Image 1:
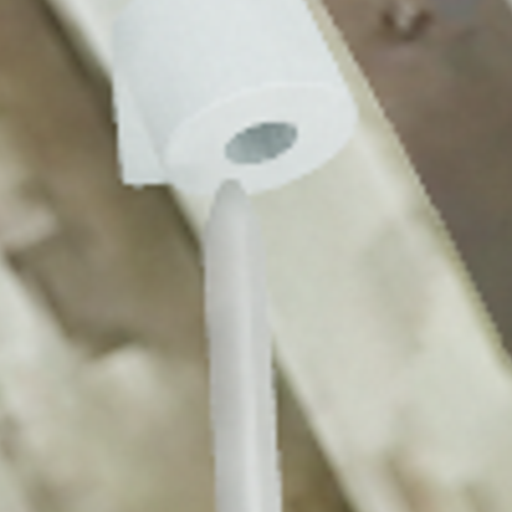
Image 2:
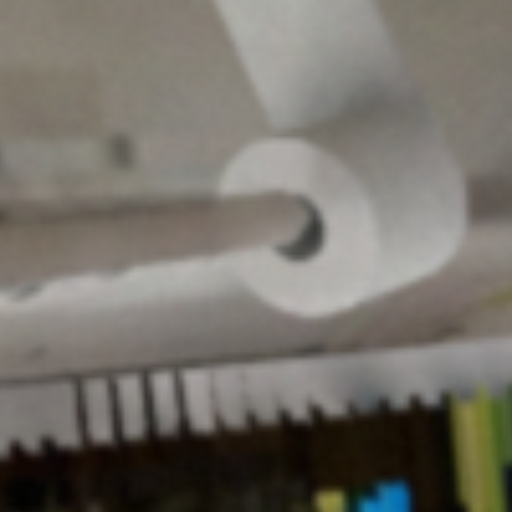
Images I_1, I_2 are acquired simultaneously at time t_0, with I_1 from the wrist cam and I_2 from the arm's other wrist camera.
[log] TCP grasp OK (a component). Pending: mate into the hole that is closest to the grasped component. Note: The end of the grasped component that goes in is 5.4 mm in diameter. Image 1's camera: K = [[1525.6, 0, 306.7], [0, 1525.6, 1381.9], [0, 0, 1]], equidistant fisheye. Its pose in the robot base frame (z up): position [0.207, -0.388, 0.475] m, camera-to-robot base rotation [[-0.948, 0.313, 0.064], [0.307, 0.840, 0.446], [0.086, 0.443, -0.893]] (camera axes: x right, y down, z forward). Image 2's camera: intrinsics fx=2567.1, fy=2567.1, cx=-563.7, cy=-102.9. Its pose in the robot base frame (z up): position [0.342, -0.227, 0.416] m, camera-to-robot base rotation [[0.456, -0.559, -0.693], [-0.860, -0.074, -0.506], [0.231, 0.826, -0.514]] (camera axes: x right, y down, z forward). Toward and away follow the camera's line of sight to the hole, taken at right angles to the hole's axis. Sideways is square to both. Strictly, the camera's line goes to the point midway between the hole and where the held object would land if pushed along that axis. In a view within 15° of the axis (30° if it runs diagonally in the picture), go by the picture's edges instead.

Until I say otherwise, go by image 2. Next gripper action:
Swing the component's rear end 5° toward the bottom of the picture and 15° to the far side, pivoting on its leading end. Shift the component 0.9 mm toward the bottom of the picture and 3.9 mm to the far side. Then guide it straight in.
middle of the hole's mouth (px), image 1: [261, 143]
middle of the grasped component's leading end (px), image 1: [229, 179]
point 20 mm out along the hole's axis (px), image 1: [332, 309]
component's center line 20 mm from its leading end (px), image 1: [239, 362]
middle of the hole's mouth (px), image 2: [293, 226]
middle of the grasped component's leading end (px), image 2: [302, 214]
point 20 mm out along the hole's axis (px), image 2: [175, 269]
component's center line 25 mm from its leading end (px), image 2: [199, 227]
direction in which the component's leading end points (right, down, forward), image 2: [0.64, 0.05, 0.77]
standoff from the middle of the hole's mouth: 3.2 mm
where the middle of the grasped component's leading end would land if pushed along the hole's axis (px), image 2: [320, 207]
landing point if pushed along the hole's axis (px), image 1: [219, 154]
